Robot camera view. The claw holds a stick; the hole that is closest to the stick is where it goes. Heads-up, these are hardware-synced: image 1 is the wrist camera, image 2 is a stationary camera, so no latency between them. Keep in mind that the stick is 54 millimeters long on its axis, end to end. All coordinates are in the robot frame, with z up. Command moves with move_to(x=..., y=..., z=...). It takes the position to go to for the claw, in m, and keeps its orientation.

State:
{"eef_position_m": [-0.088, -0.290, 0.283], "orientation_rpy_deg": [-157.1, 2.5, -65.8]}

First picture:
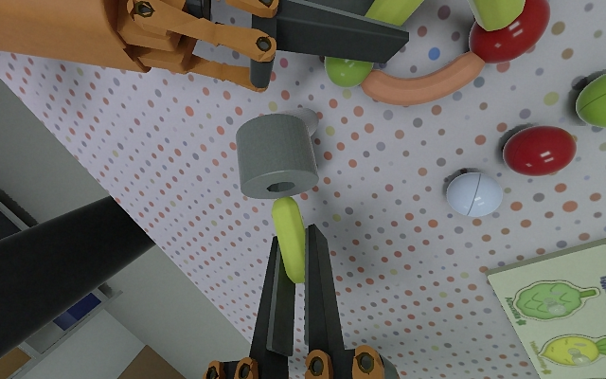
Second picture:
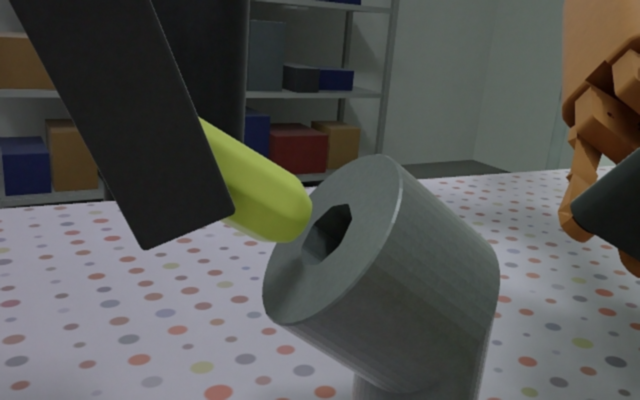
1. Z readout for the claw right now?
0.283 m
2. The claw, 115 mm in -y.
move_to(x=-0.088, y=-0.405, z=0.283)
